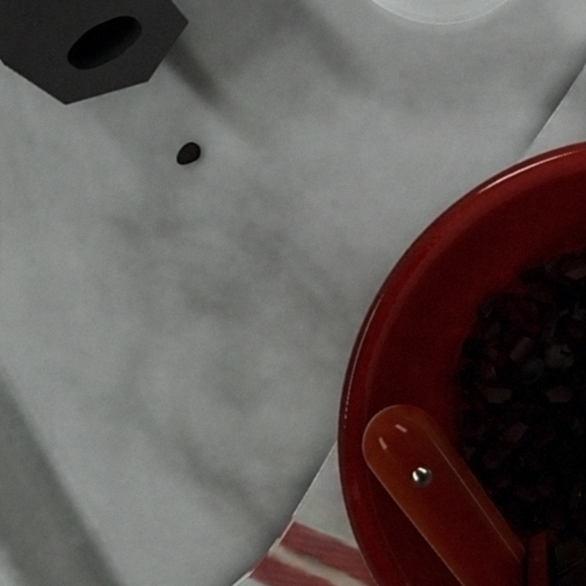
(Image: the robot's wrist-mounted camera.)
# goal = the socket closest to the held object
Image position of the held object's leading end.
(379, 412)
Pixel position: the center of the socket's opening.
(105, 43)
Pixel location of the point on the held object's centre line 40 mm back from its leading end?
(481, 549)
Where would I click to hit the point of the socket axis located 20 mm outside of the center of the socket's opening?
(153, 108)
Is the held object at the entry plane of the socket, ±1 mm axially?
No
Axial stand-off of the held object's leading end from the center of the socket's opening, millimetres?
109.1 mm
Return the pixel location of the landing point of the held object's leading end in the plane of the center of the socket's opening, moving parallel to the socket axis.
(103, 44)
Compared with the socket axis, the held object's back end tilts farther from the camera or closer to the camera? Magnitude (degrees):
Farther, 9.3°
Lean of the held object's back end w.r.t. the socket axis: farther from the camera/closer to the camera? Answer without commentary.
Farther
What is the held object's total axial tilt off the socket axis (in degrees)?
9.3°
